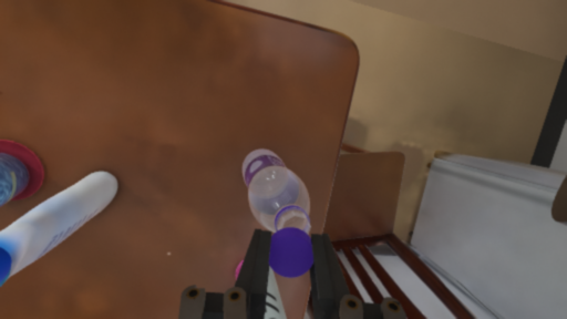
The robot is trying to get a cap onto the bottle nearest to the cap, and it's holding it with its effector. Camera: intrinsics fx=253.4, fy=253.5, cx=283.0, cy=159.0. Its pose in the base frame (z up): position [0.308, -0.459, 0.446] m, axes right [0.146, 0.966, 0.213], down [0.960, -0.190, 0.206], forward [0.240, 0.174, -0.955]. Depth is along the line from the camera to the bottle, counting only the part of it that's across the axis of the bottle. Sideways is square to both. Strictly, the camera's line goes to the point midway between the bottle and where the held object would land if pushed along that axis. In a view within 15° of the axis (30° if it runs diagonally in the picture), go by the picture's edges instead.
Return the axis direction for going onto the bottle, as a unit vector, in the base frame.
[0.00, 0.00, -1.00]

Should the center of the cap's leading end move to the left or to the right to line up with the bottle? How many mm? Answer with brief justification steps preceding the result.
Leading end at (290, 248), bottle at (295, 229)
Gap along the axis ≈ 29.5 mm
Pushed straight on, it lands at (281, 228)
Its miss has a component of 11.9 px to the left
Scale that way ≈ 1.21 px/mm
Offset = 11.9 / 1.21 = 9.8 mm
Answer: Right, 9.8 mm

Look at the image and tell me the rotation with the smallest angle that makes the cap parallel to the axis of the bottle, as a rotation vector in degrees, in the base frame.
[-13, 2, 0]

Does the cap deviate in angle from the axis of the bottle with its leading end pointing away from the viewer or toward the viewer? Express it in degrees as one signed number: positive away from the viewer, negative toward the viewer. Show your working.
Leading end at (290, 248)
10 mm back along its center line: (290, 256)
If it were straight, that would be at (294, 256)
The difference has a component of 1.2 px toward the viewer
At about 1.27 px/mm, that's 1.2 / 1.27 = 0.9 mm
Its back end leans asin(0.9 / 10) = 5° that way, so its leading end points away from the viewer
Answer: 5

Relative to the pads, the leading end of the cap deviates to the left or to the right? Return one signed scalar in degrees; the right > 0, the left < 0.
0

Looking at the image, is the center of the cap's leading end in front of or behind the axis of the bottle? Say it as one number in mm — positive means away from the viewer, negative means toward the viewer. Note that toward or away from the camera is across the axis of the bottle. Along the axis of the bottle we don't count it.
-6.5

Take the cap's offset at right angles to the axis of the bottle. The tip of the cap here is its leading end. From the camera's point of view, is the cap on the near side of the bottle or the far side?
The near side.

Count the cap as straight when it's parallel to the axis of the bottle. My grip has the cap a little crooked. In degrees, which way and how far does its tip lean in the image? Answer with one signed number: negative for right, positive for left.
-12°

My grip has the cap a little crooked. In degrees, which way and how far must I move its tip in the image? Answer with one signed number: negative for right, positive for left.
12°

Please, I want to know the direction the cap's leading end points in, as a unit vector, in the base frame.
[0.04, 0.23, -0.97]

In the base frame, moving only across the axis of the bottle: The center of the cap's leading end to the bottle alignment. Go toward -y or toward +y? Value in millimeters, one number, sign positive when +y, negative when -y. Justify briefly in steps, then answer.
Move to the right ≈ 9.8 mm, along [-0.27, 0.96, 0.00]
Move away from the viewer ≈ 6.5 mm, along [0.96, 0.27, 0.00]
y: 9.8 × 0.96 + 6.5 × 0.27 = 11.2 mm
Answer: 11.2

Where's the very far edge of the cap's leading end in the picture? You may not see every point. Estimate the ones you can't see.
(299, 266)

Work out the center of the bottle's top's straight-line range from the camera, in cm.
22.1 cm

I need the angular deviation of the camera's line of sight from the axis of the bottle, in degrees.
31 deg

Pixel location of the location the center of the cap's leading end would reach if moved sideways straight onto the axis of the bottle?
(306, 248)
